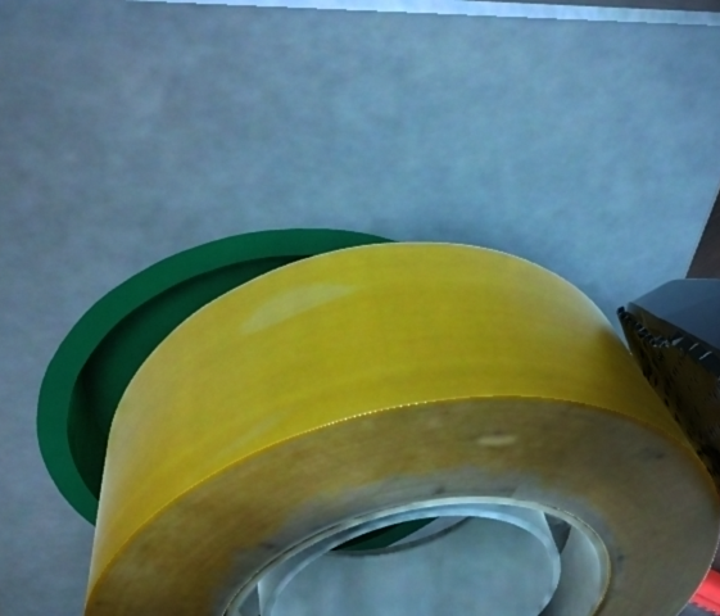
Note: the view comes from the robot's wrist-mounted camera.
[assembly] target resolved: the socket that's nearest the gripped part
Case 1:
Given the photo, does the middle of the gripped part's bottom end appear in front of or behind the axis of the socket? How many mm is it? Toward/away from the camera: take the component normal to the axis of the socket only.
11.4 mm in front

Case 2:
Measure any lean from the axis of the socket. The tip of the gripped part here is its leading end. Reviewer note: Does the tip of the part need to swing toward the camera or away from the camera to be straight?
The tip needs to swing 2° away from the camera.

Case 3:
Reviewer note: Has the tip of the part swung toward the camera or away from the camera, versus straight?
The tip has swung 2° toward the camera.

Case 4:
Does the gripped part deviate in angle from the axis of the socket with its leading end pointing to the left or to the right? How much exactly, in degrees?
0 degrees
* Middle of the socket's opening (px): (294, 431)
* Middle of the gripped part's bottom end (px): (381, 454)
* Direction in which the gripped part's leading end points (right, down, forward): [-0.18, -0.62, 0.77]
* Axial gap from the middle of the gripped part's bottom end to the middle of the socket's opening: 16.6 mm
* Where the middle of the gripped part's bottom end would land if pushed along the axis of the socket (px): (357, 354)
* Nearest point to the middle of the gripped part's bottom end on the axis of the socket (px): (306, 536)
